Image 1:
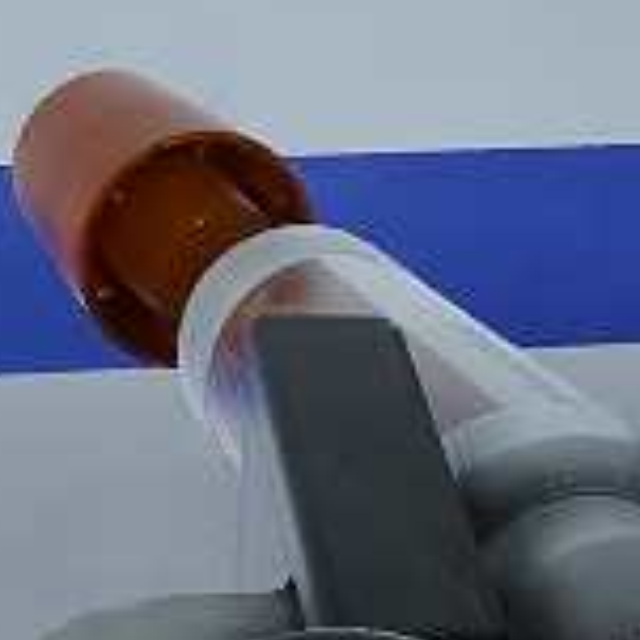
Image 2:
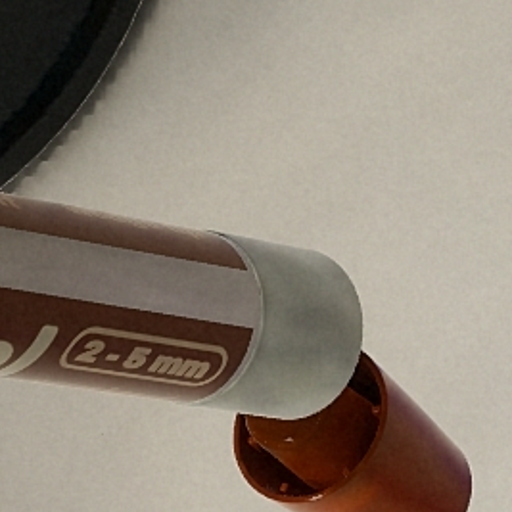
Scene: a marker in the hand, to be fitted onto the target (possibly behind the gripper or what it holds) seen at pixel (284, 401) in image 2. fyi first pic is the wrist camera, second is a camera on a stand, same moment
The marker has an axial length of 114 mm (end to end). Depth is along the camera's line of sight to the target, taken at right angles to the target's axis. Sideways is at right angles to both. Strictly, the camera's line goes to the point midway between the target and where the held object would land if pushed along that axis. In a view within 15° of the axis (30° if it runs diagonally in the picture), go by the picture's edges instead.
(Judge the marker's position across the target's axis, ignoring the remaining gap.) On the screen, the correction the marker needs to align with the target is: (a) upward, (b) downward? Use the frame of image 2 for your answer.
(b) downward
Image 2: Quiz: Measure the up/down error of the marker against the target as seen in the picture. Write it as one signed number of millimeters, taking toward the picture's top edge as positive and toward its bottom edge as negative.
+6.2 mm
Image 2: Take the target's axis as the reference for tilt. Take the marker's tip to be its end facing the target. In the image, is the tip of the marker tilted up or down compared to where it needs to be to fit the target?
up
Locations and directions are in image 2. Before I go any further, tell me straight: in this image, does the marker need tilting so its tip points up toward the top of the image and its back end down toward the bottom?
No
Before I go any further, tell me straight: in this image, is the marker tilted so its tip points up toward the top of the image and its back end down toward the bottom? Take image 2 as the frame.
Yes
